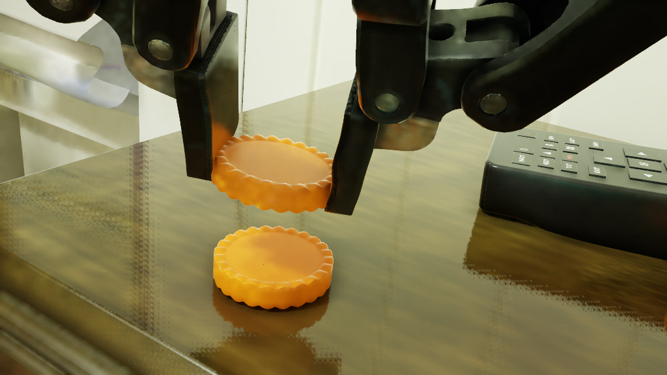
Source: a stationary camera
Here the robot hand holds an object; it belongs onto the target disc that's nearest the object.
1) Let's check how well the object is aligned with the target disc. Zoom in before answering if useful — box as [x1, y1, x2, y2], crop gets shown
[150, 80, 400, 330]
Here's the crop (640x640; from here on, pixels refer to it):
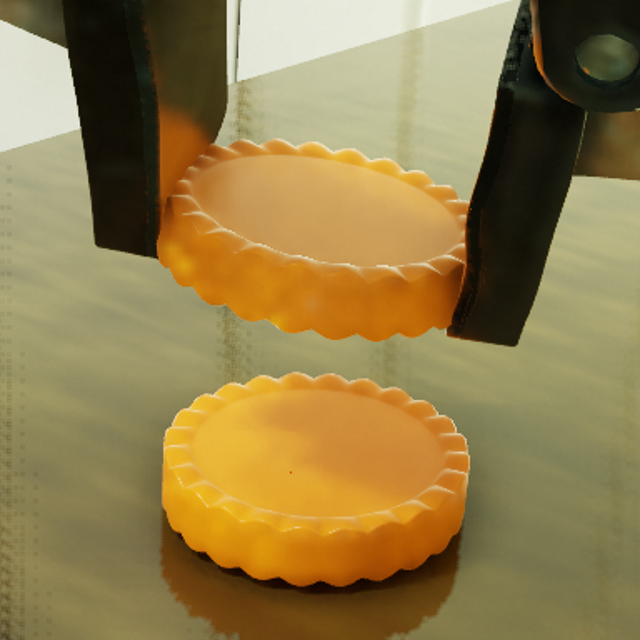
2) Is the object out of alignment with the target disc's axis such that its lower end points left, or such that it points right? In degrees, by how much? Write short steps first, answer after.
Lower end at [317, 265]
10 mm back along its center line: [334, 171]
If it were straight, that would be at [323, 169]
The difference has a component of 11.1 px right
At about 10.48 px/mm, that's 11.1 / 10.48 = 1.1 mm
Its top leans asin(1.1 / 10) = 6° that way, so its lower end points left
=> 6° left
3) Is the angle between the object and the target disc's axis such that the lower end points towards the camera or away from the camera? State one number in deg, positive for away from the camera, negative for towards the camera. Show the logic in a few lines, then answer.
If it were straight, the object would be seen about 66° from end-on
It's seen about 65° from end-on
Its top leans 66 - 65 = 1° towards the camera, so its lower end points away from the camera
=> 1
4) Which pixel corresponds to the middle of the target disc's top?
[318, 443]
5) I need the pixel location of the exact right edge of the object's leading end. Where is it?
[475, 291]
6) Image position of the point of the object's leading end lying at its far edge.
[322, 203]
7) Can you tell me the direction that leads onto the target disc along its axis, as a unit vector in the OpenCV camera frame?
[-0.10, 0.91, 0.40]
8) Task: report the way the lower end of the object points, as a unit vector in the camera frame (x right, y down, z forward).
[-0.21, 0.89, 0.40]
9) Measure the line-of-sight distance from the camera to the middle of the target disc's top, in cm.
16.2 cm
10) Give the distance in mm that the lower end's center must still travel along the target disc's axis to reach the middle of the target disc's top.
20.6 mm
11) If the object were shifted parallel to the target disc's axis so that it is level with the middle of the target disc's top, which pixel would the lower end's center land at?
[305, 445]
